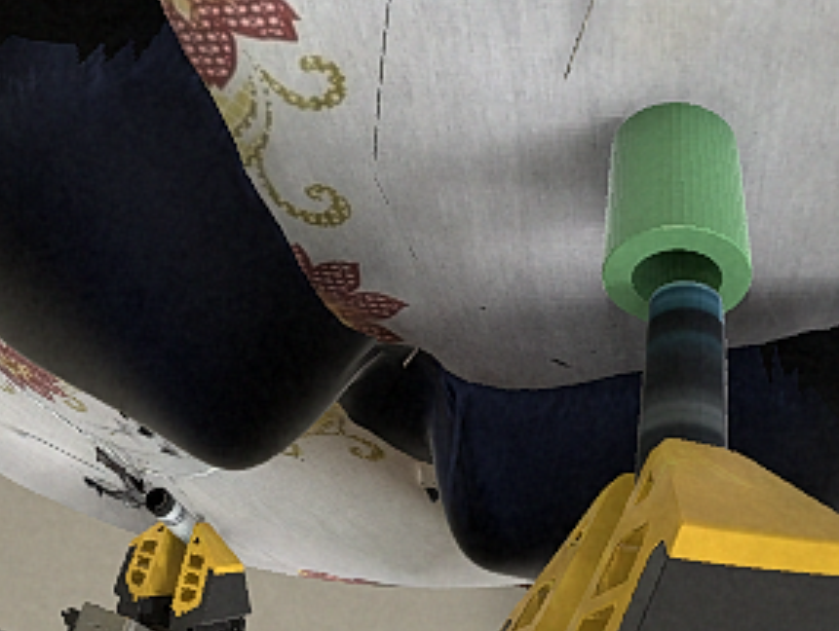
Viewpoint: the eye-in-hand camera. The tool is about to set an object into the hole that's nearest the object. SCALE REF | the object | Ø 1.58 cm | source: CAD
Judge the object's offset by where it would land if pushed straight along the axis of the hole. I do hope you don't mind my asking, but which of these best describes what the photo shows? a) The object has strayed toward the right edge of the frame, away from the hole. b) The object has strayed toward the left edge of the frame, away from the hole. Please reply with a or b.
a

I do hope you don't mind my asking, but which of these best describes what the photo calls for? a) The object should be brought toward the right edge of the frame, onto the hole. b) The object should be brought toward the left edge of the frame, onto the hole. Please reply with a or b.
b

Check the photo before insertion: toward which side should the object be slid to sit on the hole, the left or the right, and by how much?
The left, 2 mm

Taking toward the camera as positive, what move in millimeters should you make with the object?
5 mm

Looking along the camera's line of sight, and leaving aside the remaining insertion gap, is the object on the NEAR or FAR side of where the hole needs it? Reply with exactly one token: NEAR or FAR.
FAR

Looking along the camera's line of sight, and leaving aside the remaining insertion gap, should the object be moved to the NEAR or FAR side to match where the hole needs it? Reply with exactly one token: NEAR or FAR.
NEAR
